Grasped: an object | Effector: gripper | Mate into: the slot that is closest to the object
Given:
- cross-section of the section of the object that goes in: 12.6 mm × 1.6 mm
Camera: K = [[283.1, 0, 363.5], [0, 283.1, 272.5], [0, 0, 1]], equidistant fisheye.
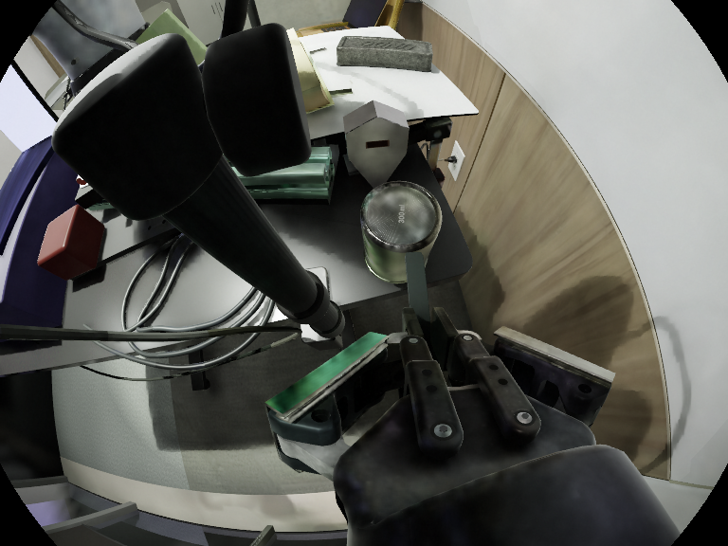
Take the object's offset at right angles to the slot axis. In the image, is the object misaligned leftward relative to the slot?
No
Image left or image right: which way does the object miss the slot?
Image right
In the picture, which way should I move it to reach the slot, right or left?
left
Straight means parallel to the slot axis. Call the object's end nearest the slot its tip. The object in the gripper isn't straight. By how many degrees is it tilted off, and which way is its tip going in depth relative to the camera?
2°, tip toward the camera
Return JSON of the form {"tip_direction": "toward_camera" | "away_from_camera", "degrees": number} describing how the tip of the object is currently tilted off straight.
{"tip_direction": "toward_camera", "degrees": 2}
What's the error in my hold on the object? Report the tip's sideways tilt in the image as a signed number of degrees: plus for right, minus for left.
5°
